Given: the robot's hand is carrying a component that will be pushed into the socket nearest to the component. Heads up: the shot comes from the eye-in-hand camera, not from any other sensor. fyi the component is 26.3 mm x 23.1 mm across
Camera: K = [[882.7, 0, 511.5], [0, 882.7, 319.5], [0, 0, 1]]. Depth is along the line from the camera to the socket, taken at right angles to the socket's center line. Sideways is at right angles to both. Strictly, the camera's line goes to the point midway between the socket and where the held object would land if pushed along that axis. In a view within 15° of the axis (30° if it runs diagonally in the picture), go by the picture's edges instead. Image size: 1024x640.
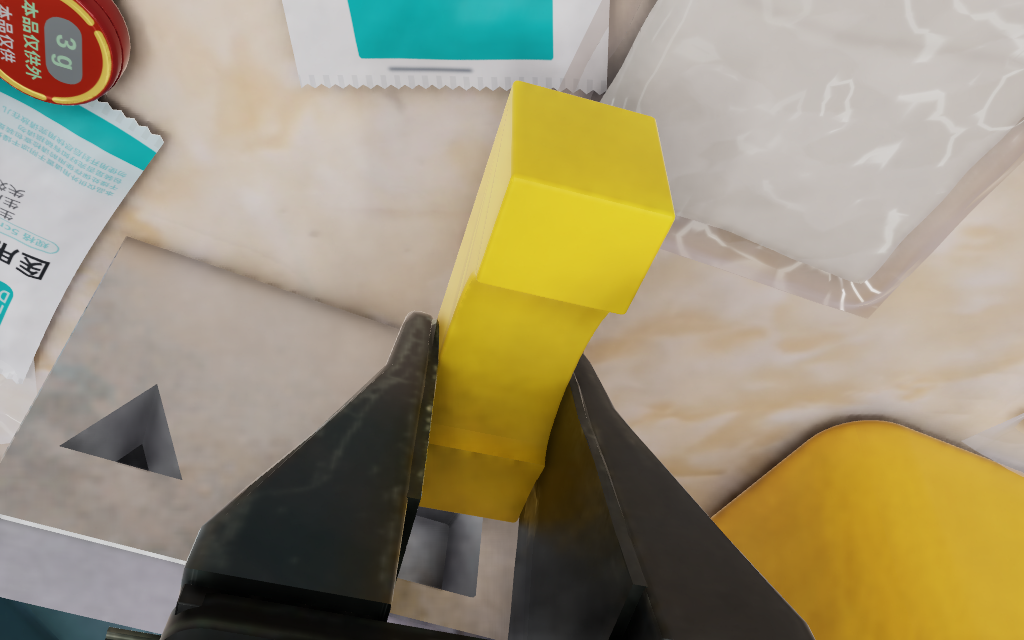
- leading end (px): [461, 459]
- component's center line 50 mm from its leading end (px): [536, 277]
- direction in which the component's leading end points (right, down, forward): [-0.28, 0.69, 0.66]
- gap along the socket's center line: 20.2 mm
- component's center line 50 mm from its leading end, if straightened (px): [576, 299]
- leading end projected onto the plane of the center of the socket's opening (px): [426, 508]
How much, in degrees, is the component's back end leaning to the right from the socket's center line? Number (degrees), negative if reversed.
-8
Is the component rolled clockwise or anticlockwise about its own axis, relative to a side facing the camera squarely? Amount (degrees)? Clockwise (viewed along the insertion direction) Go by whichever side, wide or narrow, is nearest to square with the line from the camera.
anticlockwise, 15°
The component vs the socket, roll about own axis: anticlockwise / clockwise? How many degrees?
anticlockwise, 2°
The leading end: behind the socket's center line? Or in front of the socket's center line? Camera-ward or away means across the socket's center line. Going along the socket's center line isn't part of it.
behind
